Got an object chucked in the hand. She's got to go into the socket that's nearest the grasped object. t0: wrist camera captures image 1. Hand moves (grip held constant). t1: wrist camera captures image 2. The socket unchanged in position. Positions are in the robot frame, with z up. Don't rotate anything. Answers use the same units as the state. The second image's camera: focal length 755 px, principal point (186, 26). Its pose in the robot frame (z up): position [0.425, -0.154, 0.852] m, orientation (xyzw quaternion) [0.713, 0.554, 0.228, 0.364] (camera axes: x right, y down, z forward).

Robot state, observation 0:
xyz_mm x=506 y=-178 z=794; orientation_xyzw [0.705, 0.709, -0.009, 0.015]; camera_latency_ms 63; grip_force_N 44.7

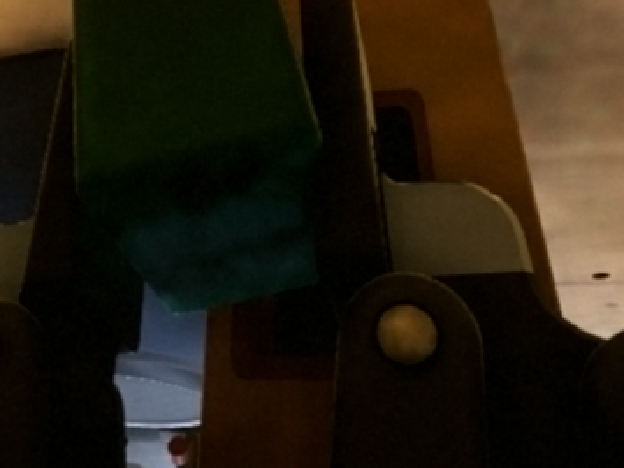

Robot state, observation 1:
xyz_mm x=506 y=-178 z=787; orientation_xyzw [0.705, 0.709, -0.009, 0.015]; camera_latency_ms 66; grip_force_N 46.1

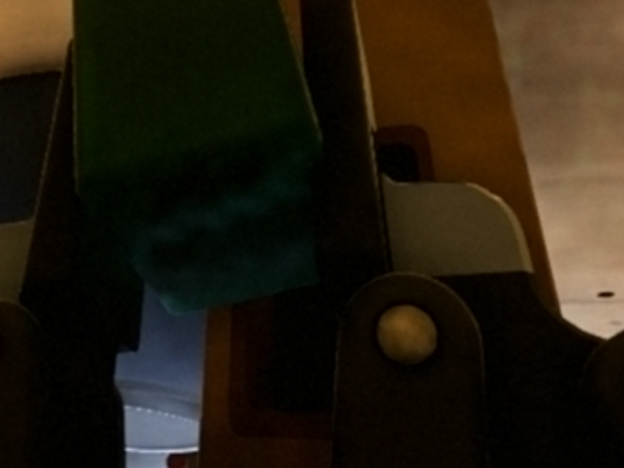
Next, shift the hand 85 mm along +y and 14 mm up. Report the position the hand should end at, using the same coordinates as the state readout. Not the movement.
x=506 y=-93 z=801

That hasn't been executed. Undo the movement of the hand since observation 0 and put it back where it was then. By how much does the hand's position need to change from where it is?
x=0 y=0 z=7
